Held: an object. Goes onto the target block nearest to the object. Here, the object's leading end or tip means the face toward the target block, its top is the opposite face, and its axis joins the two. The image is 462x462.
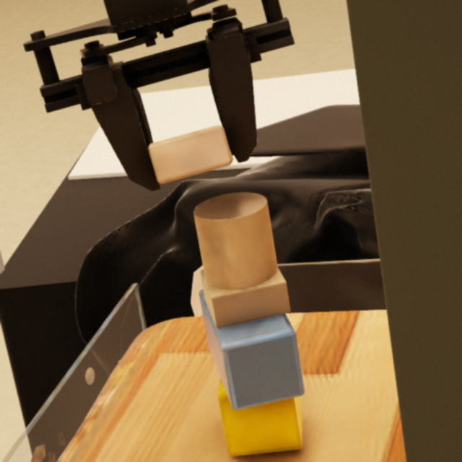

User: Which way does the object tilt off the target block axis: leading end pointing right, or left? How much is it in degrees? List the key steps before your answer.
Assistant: Leading end at (198, 173)
10 mm back along its center line: (191, 148)
If it were straight, that would be at (194, 149)
The difference has a component of 2.5 px left
At about 2.55 px/mm, that's 2.5 / 2.55 = 1.0 mm
Its top leans asin(1.0 / 10) = 6° that way, so its leading end points right
Answer: 6° right
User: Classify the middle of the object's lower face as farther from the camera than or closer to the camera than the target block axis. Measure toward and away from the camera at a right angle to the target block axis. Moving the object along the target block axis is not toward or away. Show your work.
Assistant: Leading end at (198, 173), target block at (230, 205)
Gap along the axis ≈ 12.1 mm
Pushed straight on, it lands at (203, 201)
Its miss has a component of 8.4 px farther from the camera
Scale that way ≈ 0.86 px/mm
Offset = 8.4 / 0.86 = 9.8 mm
Answer: farther
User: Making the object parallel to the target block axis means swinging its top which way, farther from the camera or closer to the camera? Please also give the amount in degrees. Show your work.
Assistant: If it were straight, the object would be seen about 72° from end-on
It's seen about 89° from end-on
Its top leans 89 - 72 = 17° farther from the camera, so its leading end points closer to the camera
Answer: 17° closer
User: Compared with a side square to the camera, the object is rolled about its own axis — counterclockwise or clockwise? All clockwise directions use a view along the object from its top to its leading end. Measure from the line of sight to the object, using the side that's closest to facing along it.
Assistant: clockwise
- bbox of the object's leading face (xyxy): [158, 162, 234, 184]
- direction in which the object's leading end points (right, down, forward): [0.27, 0.96, 0.06]
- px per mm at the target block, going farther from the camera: 0.9
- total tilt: 19°
